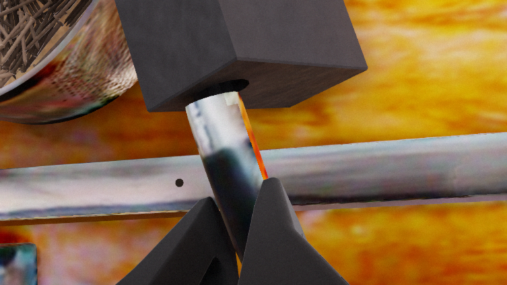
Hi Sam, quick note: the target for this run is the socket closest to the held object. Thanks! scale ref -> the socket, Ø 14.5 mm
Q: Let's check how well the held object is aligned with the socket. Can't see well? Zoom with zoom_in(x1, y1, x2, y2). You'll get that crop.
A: zoom_in(90, 70, 300, 280)
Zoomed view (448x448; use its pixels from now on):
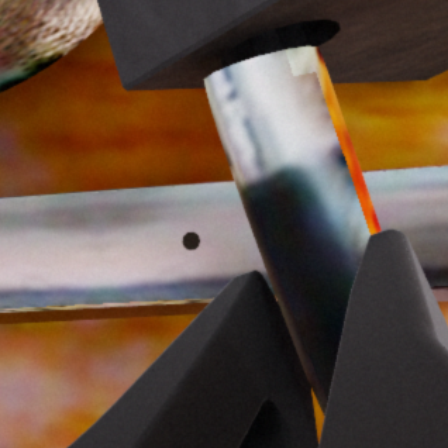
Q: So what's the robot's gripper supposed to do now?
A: Tilt the held object's back end 5° nearer to the camera, pivoting on its leading end. Move the held object 2.7 mm to the right and 3.7 mm further from the camera. Then push it straight in.
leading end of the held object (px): (261, 62)
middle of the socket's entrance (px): (280, 45)
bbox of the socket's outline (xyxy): [220, 19, 340, 69]
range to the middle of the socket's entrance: 13.4 cm
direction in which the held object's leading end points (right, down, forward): [-0.31, -0.95, 0.06]
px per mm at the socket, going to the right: 8.8
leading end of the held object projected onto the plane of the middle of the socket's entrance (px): (255, 44)
